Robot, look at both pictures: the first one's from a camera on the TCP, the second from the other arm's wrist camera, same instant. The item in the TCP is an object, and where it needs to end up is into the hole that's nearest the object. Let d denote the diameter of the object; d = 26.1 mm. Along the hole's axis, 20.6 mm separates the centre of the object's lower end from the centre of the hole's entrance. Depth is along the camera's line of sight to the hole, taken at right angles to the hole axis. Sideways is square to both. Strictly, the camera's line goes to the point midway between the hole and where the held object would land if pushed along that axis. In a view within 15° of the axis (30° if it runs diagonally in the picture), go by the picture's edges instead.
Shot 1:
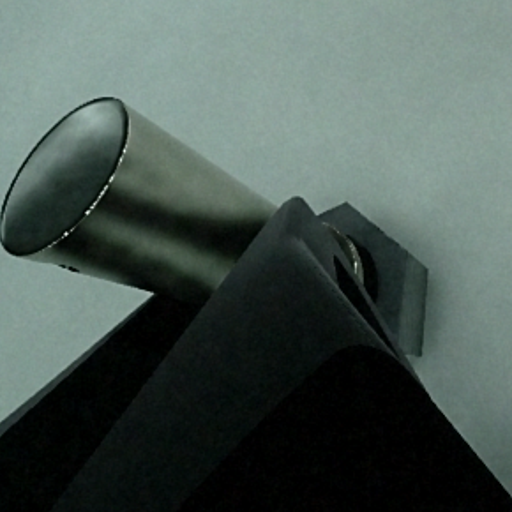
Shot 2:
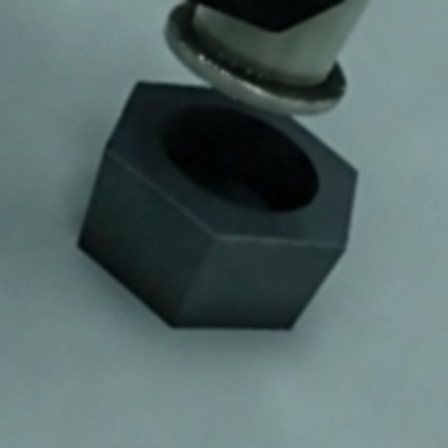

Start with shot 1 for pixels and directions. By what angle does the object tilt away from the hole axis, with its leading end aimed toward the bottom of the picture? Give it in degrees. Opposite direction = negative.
1
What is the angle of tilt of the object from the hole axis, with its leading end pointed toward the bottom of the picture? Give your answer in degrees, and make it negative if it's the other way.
1
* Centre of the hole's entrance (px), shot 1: [330, 283]
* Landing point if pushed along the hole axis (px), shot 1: [344, 296]
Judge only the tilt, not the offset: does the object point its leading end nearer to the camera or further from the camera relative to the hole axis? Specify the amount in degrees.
Nearer, 1°
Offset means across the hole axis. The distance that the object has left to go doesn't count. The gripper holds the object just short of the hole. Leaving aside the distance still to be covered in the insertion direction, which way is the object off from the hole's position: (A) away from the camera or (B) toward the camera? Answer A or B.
B
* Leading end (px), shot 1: [310, 282]
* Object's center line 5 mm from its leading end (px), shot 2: [264, 37]
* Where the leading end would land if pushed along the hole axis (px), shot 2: [212, 154]
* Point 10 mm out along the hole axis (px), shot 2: [260, 113]
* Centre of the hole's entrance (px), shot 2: [240, 155]
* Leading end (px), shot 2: [253, 61]
